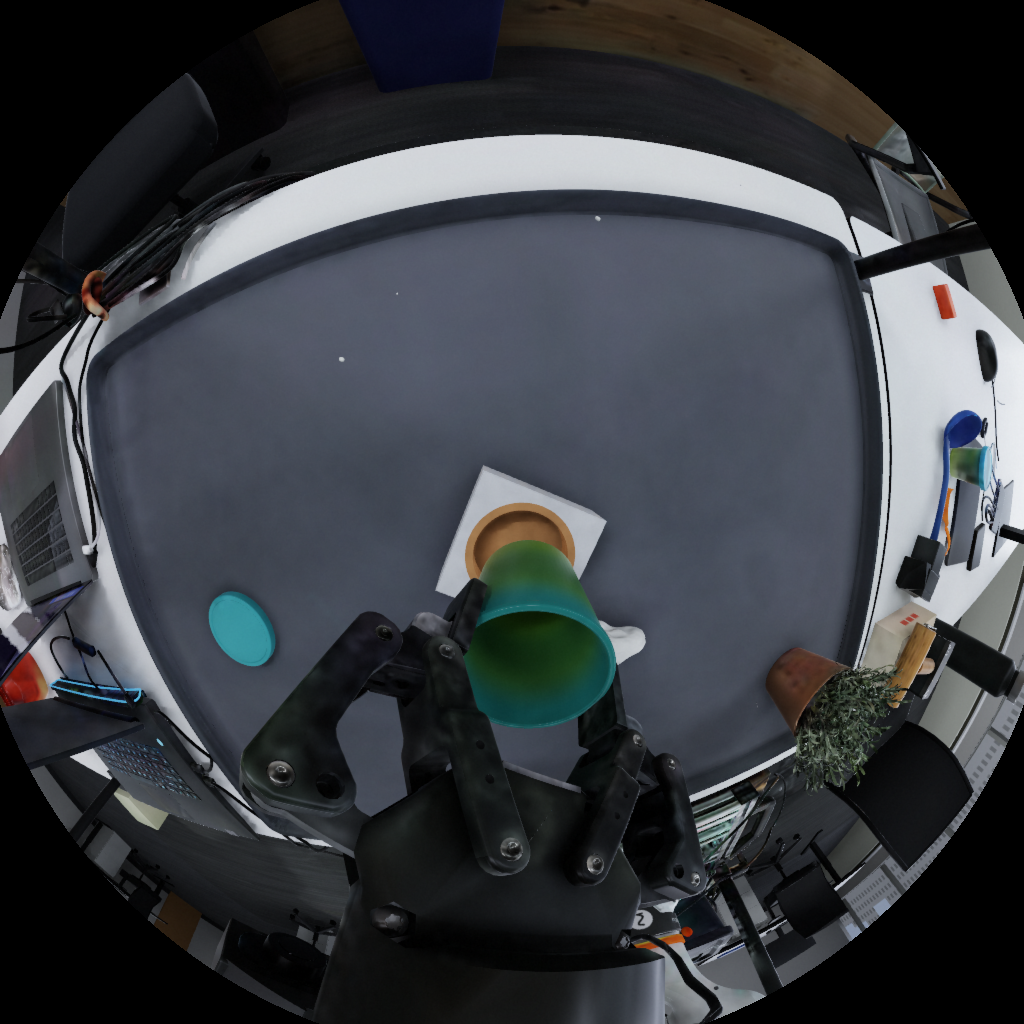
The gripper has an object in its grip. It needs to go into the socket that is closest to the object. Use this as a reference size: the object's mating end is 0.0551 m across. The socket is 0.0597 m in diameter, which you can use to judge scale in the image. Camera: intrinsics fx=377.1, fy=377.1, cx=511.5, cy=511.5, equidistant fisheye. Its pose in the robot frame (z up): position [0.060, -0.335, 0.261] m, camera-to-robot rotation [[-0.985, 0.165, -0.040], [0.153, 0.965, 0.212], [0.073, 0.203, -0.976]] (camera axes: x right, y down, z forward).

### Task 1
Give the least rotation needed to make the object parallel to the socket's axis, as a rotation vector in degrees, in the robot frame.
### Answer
[6, -6, 0]
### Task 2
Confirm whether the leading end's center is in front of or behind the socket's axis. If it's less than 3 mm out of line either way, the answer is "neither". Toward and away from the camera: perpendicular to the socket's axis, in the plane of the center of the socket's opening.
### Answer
behind
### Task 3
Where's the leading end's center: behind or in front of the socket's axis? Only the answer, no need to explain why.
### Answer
behind
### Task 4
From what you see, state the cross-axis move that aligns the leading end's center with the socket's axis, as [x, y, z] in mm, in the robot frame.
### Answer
[0.5, -4.8, 0.0]
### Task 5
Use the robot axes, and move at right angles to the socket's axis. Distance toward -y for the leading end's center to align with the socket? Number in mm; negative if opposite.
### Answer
4.8
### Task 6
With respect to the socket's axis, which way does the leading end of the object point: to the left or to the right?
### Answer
right
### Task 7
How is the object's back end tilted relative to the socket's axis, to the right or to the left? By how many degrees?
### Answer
7° left
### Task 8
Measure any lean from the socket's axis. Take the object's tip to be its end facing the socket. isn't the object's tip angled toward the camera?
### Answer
yes
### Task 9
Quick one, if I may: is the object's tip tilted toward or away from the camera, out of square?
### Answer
Toward
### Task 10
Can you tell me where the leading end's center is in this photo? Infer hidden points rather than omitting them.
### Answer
[527, 581]
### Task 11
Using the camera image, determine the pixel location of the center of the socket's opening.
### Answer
[520, 557]
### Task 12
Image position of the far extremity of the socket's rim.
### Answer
[533, 598]
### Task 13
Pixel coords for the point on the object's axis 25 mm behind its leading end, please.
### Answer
[528, 605]
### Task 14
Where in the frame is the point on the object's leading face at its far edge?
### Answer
[539, 617]
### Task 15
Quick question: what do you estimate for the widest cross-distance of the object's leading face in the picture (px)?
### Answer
92
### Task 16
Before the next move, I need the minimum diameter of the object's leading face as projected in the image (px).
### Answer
80
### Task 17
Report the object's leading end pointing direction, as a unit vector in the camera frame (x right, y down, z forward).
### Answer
[0.02, -0.31, 0.95]
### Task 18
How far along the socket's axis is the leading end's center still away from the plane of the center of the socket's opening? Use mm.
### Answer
28.0 mm
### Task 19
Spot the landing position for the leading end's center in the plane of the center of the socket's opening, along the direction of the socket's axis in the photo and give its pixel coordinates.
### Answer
[522, 564]
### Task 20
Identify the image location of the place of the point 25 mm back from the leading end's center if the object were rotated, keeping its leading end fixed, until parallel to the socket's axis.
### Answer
[533, 600]
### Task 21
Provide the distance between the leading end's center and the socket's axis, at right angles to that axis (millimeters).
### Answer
4.8
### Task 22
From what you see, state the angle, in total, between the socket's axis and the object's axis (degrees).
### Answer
9
